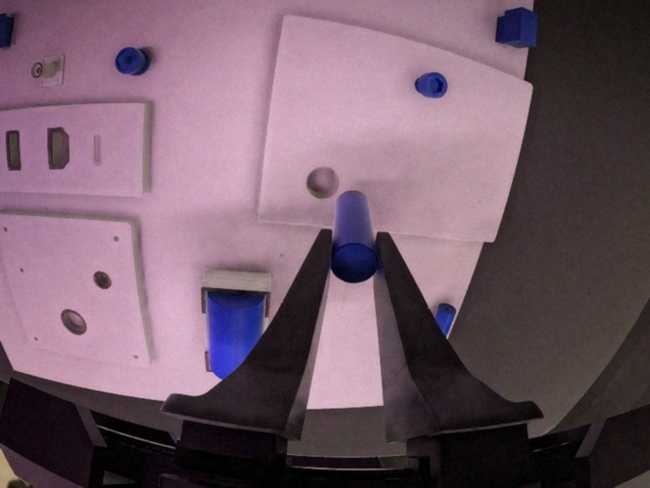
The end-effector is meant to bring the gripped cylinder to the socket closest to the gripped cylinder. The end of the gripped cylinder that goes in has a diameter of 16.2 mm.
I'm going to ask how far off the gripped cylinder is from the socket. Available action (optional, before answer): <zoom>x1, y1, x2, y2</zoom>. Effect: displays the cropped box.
<zoom>250, 110, 440, 300</zoom>
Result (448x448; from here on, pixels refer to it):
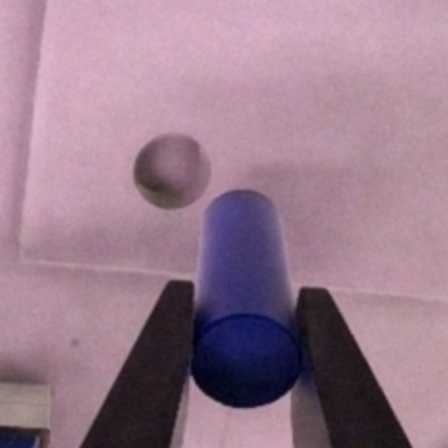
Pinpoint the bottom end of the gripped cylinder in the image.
(242,226)
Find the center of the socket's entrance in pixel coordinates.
(172,171)
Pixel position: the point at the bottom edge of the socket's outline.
(172,209)
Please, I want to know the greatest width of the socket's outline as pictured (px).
78 px
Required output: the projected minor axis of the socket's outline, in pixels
74 px
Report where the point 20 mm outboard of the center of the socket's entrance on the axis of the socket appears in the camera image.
(188,196)
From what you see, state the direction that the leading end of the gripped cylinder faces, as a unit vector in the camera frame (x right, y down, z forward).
[0.07, -0.49, 0.87]
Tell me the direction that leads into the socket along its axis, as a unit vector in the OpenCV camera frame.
[-0.15, -0.41, 0.90]
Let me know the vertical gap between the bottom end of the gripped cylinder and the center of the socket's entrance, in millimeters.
20.0 mm
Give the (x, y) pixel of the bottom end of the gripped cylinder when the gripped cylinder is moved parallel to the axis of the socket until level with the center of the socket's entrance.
(221,199)
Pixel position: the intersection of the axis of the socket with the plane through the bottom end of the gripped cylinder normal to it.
(188,196)
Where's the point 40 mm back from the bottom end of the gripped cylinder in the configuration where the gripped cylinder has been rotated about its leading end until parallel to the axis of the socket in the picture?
(302,308)
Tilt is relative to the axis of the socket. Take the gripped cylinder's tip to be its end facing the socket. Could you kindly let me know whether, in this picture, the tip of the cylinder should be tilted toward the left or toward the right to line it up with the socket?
The tip should be tilted toward the left.
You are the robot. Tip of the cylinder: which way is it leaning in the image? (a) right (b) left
a
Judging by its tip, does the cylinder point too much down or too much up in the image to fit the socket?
up
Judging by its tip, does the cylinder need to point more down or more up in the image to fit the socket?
down
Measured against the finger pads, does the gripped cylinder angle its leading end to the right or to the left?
Right
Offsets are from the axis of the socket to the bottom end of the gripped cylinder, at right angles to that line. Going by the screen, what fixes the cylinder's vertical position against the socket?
Bring it higher
